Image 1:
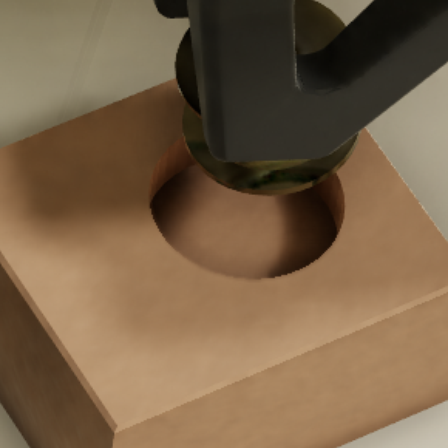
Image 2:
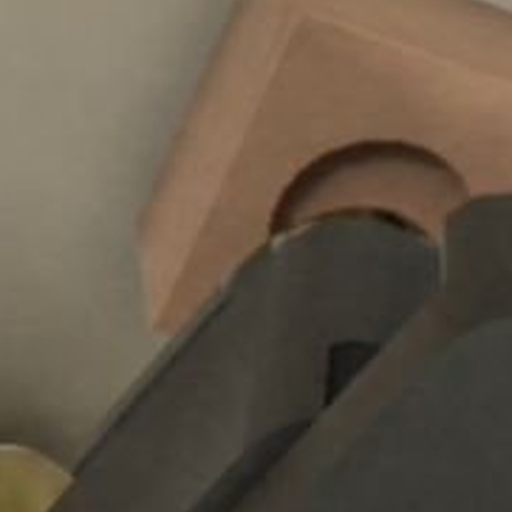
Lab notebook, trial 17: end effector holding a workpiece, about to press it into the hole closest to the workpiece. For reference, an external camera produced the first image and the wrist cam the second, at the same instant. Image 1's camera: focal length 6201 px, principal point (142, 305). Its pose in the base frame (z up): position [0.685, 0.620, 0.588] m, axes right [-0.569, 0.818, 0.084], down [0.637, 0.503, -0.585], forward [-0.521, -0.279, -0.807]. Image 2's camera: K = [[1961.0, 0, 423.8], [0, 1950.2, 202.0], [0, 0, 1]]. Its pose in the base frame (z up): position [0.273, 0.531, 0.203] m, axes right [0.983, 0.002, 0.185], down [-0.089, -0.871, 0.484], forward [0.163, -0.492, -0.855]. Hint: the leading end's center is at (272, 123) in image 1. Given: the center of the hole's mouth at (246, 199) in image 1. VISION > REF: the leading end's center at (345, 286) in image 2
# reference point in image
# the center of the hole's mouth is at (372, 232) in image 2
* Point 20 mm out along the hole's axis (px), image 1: (264, 92)
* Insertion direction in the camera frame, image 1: [-0.08, 0.58, 0.81]
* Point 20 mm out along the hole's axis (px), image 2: (406, 333)
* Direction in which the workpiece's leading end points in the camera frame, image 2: [-0.28, -0.59, 0.76]
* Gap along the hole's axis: 9 mm
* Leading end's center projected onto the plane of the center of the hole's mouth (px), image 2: (331, 241)
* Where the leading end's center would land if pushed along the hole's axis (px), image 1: (264, 172)
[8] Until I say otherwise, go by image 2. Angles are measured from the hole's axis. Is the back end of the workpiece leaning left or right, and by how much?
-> Right, 4°
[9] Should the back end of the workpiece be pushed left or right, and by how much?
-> Left, 4°
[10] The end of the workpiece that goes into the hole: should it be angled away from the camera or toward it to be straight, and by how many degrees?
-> Away from the camera, 9°
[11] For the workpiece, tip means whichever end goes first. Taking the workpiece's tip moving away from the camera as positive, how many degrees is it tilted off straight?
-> -9°
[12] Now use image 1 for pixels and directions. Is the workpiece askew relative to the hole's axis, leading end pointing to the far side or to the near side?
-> Far side
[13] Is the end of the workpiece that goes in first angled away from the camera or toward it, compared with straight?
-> away
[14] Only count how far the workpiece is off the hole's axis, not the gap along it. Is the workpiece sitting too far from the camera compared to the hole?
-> Yes
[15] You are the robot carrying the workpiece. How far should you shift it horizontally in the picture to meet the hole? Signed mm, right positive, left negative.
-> -1 mm
